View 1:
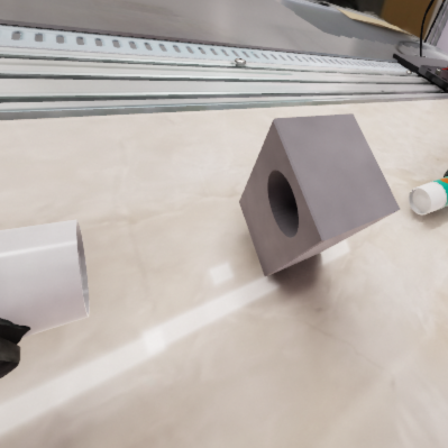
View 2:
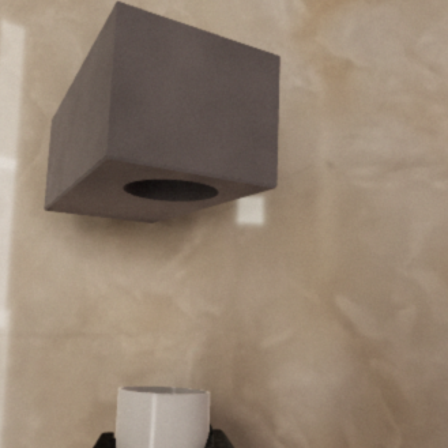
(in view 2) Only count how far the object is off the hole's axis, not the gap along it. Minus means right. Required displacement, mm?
0.7 mm

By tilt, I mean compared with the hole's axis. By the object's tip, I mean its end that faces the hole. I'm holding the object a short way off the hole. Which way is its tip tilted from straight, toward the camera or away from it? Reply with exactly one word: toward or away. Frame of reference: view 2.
away

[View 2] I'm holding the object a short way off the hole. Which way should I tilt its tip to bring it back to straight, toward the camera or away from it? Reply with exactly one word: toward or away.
toward

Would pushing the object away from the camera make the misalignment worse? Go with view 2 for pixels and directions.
Yes

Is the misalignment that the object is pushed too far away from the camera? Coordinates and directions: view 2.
Yes

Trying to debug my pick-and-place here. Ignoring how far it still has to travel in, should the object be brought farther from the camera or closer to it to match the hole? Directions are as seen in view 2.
Closer
